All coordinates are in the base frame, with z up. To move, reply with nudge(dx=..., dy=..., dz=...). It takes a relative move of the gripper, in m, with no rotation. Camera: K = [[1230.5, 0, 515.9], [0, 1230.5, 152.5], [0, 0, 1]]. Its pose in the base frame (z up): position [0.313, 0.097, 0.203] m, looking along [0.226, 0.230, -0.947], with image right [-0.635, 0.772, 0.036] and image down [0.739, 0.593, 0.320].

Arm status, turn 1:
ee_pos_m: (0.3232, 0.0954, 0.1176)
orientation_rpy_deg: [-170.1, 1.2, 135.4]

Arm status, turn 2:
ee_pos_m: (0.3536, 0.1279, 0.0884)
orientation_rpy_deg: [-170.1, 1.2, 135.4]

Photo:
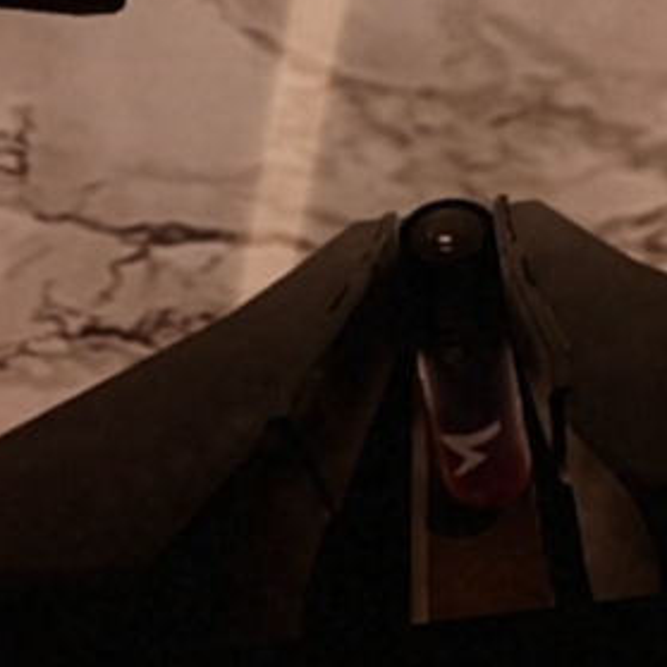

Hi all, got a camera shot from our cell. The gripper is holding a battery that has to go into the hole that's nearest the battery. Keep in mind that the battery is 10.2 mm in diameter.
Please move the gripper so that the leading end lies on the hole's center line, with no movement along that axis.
nudge(dx=0.0024, dy=-0.0032, dz=-0.0014)

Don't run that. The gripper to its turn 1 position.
nudge(dx=-0.0304, dy=-0.0325, dz=0.0292)

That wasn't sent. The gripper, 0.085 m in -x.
nudge(dx=-0.0850, dy=0.0000, dz=0.0000)
